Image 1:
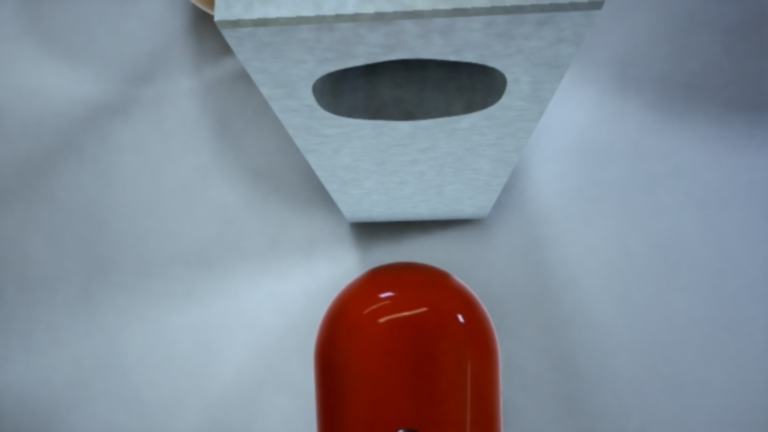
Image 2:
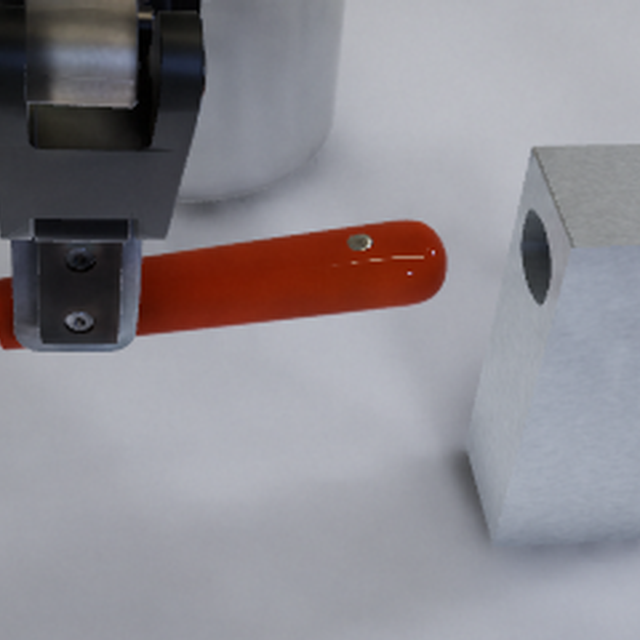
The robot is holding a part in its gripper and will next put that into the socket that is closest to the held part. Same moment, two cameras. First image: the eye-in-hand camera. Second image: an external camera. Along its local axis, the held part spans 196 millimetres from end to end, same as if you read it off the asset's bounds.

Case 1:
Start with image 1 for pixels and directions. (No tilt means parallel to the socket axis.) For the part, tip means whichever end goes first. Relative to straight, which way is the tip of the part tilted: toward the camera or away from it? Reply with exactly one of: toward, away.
toward
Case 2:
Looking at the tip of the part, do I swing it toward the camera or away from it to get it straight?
Away
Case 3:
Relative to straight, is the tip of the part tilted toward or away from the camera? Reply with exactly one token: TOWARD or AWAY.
TOWARD
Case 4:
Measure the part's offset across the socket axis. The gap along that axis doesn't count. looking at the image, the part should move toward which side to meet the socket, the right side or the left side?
the right side
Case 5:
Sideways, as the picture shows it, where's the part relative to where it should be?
Too far left
